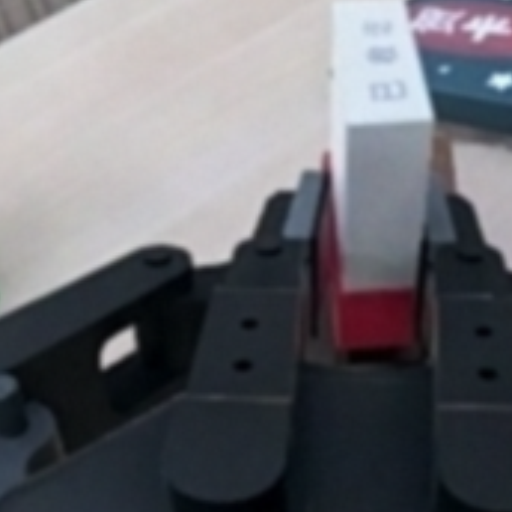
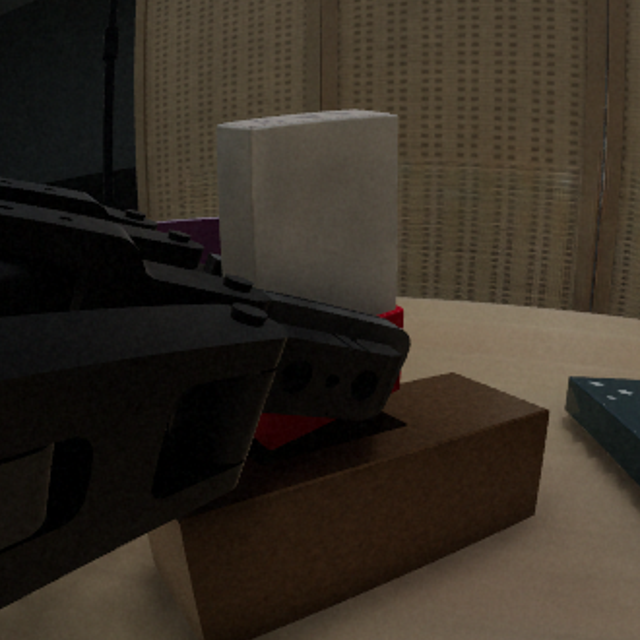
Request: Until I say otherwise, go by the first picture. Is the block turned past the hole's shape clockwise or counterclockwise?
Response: counterclockwise
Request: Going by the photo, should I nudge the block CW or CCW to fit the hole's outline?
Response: Nudge it 6° CW.
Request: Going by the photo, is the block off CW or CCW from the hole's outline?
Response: It's off 6° CCW.
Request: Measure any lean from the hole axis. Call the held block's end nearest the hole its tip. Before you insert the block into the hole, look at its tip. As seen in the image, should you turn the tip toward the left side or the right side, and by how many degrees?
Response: The right side, 10 degrees
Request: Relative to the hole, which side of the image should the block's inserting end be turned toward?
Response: Right
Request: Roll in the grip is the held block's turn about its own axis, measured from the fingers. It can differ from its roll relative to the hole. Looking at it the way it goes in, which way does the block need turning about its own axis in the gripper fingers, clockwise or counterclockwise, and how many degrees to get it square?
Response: 7° clockwise
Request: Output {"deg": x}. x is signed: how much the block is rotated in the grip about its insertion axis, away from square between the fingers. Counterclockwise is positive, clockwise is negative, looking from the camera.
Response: {"deg": 7}
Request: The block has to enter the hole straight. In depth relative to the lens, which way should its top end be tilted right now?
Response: Away from the lens
